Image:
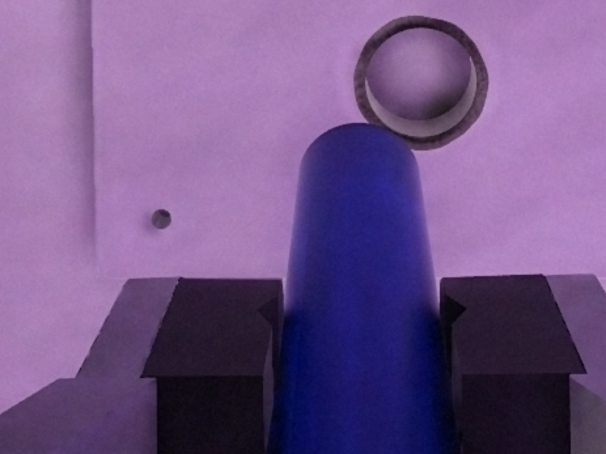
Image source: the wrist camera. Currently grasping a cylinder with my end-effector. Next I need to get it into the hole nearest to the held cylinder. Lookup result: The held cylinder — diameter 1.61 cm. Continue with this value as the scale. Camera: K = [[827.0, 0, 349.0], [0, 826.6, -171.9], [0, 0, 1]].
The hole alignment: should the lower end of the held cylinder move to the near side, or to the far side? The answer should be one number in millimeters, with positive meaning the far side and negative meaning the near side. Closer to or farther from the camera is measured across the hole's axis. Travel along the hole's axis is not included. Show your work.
Leading end at x=359, y=177, hole at x=421, y=83
Gap along the axis ≈ 29.5 mm
Pushed straight in, it lands at x=360, y=98
Its miss has a component of 10.1 px to the far side
Scale that way ≈ 5.95 px/mm
Offset = 10.1 / 5.95 = 1.7 mm
=> -1.7
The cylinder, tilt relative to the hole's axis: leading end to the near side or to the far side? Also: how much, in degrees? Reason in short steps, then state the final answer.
If it were straight, the cylinder would be seen about 24° from end-on
It's seen about 31° from end-on
Its rear end leans 31 - 24 = 7° to the far side, so its leading end points to the near side
=> near side, 7°
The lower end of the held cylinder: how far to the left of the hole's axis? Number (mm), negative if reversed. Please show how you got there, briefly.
Leading end at x=359, y=177, hole at x=421, y=83
Gap along the axis ≈ 29.5 mm
Pushed straight in, it lands at x=360, y=98
Its miss has a component of 62.2 px left
Scale that way ≈ 6.0 px/mm
Offset = 62.2 / 6.0 = 10.4 mm
=> 10.4
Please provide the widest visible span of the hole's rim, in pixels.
112 px
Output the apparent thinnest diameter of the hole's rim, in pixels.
109 px
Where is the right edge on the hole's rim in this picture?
x=477, y=78
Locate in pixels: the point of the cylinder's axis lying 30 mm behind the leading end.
x=361, y=355
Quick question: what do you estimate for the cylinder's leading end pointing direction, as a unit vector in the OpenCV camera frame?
[0.01, -0.15, 0.99]
